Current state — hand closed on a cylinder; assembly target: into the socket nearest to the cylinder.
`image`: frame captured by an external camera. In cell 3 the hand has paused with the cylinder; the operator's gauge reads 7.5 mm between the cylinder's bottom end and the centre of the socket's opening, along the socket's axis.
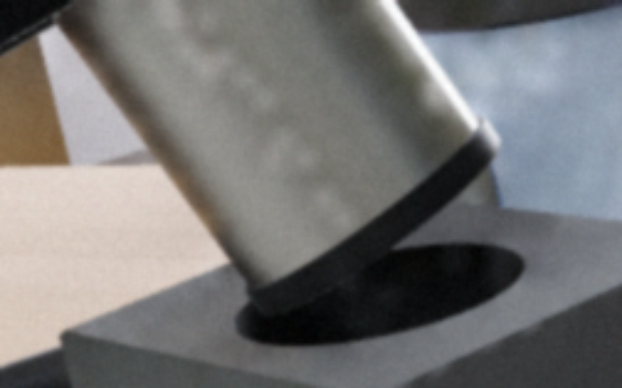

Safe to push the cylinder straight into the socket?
Not yet. Swing the cylinder's upper end 24° to the right and 6° nearer to the camera, pivoting on its bottom. Shift the cylinder 2 mm to the left and 2 mm further from the camera. Then guide it straight in.
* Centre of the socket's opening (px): (377, 292)
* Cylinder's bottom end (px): (381, 229)
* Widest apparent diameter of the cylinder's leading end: 295 px
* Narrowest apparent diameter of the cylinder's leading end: 42 px
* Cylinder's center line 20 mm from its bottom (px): (276, 84)
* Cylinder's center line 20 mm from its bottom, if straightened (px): (345, 55)
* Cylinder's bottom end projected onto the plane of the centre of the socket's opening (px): (394, 293)
